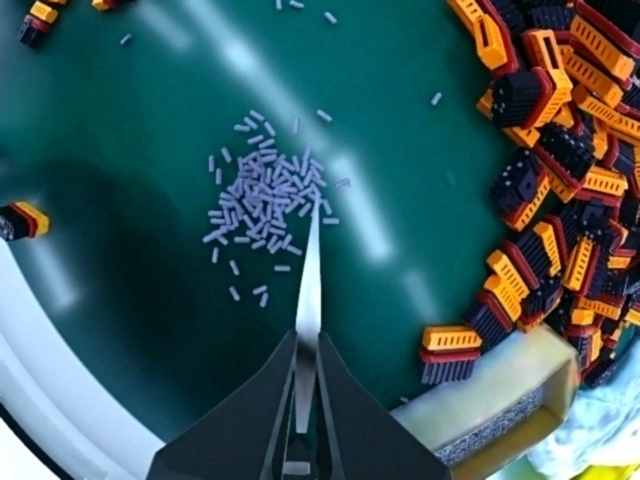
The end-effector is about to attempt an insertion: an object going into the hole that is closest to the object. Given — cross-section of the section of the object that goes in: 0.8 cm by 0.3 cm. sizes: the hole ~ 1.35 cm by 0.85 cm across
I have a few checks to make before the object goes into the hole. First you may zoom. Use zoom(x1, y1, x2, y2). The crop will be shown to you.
zoom(250, 370, 360, 480)
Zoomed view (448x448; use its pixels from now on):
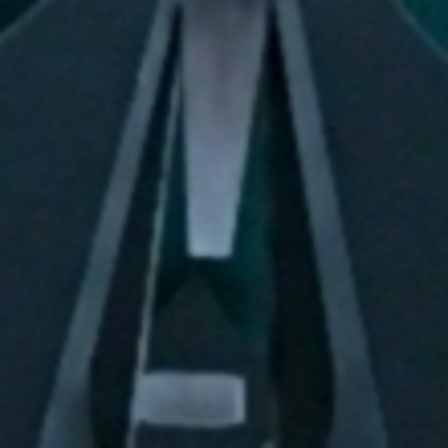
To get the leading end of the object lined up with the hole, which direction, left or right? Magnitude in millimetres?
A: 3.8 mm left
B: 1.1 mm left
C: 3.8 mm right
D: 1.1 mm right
A
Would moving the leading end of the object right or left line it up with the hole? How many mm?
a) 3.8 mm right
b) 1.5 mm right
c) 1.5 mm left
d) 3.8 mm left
d
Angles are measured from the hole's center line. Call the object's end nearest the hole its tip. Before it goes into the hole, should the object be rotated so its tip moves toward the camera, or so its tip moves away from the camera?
It should be rotated so its tip moves toward the camera.
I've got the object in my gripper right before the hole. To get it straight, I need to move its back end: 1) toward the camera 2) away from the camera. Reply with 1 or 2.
2
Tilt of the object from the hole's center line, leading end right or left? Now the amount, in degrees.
3 deg left
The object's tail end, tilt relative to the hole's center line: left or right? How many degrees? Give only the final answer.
3 deg right
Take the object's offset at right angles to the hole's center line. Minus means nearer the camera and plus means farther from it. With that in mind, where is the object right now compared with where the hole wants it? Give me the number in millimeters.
+4.2 mm
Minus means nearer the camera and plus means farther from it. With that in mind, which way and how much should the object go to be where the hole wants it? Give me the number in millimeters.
-4.2 mm
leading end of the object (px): [209, 252]
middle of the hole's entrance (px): [190, 398]
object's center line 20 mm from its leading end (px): [214, 164]
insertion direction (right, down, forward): [-0.02, 0.98, 0.21]
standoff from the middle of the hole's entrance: 32.1 mm
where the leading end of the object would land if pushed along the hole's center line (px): [214, 375]
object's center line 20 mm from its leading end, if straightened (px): [206, 153]
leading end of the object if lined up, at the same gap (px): [181, 277]
